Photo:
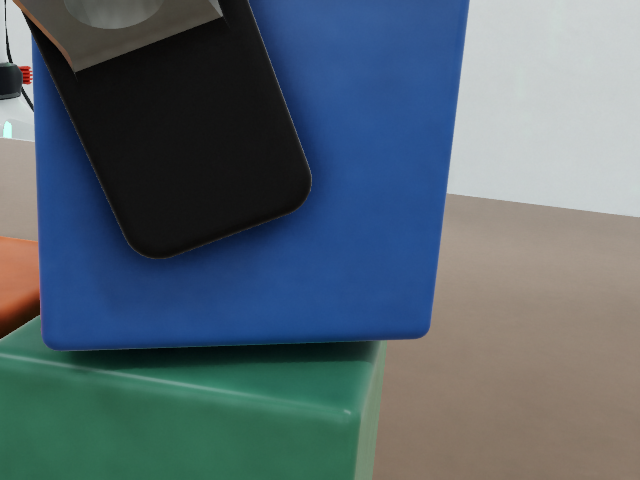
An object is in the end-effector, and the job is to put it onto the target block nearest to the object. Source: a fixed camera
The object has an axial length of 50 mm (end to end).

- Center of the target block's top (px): x=220, y=310
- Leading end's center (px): x=226, y=285
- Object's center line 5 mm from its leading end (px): x=227, y=254
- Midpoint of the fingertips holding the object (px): x=243, y=200
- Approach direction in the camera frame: [-0.08, 0.96, 0.26]
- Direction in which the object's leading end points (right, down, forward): [-0.07, 0.96, 0.26]
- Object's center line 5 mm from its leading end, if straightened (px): x=227, y=254
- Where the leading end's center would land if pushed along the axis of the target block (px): x=225, y=301

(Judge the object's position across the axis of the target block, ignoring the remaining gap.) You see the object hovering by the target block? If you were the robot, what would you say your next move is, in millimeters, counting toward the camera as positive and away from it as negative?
+4 mm

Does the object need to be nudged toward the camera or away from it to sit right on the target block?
Toward it

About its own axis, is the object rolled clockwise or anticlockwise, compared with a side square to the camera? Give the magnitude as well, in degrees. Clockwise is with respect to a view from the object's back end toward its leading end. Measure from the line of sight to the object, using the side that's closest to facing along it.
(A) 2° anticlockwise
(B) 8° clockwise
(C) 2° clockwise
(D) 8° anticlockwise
D

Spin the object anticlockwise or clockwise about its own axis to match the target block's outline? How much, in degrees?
Clockwise, 24°
